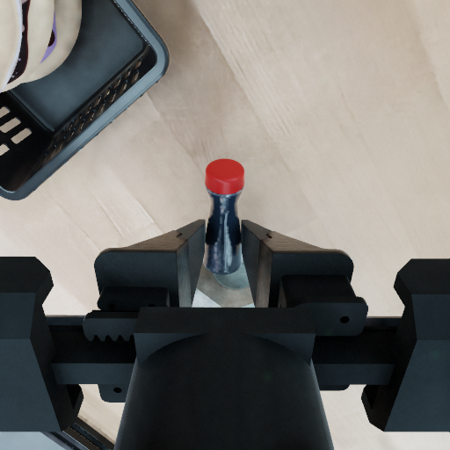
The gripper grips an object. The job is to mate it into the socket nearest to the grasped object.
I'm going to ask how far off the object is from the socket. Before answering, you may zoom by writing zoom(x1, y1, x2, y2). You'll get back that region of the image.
zoom(120, 100, 300, 280)
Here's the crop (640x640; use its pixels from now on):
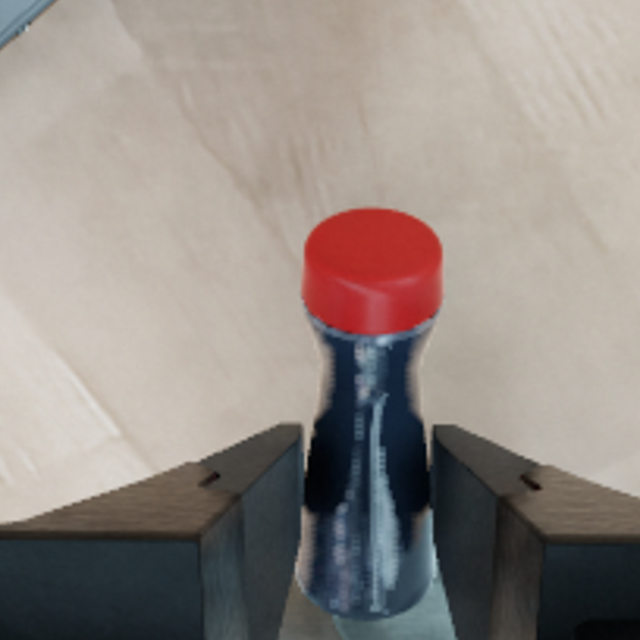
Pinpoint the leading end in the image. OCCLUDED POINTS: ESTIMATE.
(365, 568)
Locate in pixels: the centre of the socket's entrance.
(410, 604)
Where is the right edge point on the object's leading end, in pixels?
(435, 571)
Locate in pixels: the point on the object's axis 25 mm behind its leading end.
(368, 455)
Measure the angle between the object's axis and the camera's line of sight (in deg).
41
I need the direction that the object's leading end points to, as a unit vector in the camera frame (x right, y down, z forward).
[-0.02, 0.72, 0.69]
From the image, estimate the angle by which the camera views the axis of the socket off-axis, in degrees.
35
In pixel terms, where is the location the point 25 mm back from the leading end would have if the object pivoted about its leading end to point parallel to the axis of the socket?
(365, 465)
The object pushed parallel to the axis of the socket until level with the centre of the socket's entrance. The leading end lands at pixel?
(365, 590)
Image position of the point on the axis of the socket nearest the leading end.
(411, 582)
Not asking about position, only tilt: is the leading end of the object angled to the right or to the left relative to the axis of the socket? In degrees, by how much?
1 degree left
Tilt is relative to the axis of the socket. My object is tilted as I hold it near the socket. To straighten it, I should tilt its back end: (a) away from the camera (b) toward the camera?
b
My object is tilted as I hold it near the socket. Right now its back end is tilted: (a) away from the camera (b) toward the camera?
a
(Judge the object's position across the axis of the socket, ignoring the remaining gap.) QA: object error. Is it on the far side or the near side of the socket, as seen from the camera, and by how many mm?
Far side, 2.5 mm
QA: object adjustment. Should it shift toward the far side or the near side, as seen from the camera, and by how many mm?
Near side, 2.5 mm
